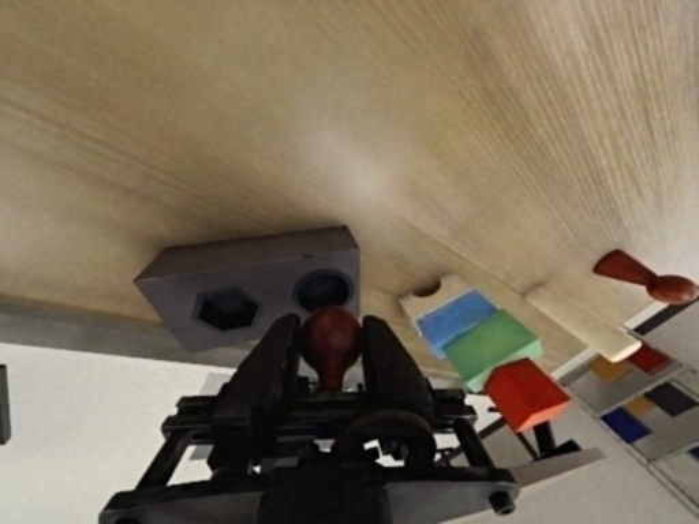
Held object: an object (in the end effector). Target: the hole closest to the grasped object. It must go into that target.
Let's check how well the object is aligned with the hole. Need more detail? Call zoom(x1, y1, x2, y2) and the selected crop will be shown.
zoom(210, 250, 440, 480)
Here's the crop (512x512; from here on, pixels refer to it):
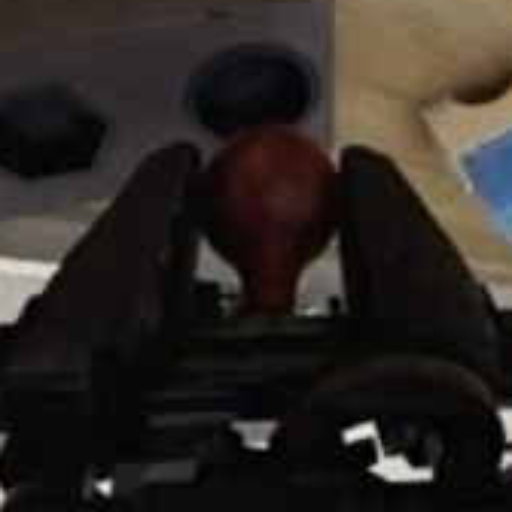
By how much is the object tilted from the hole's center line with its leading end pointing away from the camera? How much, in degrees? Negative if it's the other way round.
11
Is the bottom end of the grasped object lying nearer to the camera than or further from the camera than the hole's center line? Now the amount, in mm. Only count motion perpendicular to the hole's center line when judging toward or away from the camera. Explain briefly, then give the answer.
Leading end at (271, 170), hole at (254, 100)
Gap along the axis ≈ 29.9 mm
Pushed straight in, it lands at (254, 92)
Its miss has a component of 7.7 px nearer to the camera
Scale that way ≈ 2.52 px/mm
Offset = 7.7 / 2.52 = 3.1 mm
Final answer: nearer, 3.1 mm
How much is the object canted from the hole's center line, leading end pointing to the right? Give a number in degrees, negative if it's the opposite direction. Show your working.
Leading end at (271, 170)
30 mm back along its center line: (269, 277)
If it were straight, that would be at (298, 290)
The difference has a component of 24.4 px to the left
At about 5.37 px/mm, that's 24.4 / 5.37 = 4.5 mm
Its back end leans asin(4.5 / 30) = 9° that way, so its leading end points to the right
Final answer: 9
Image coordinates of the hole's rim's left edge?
(196, 113)
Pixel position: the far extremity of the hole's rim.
(263, 139)
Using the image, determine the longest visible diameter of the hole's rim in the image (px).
117 px
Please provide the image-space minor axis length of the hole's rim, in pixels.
86 px
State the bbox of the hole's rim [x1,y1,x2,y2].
[195, 53, 310, 141]
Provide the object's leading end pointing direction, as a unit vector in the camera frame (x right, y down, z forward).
[-0.07, -0.38, 0.92]
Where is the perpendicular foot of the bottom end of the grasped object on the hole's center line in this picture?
(271, 178)
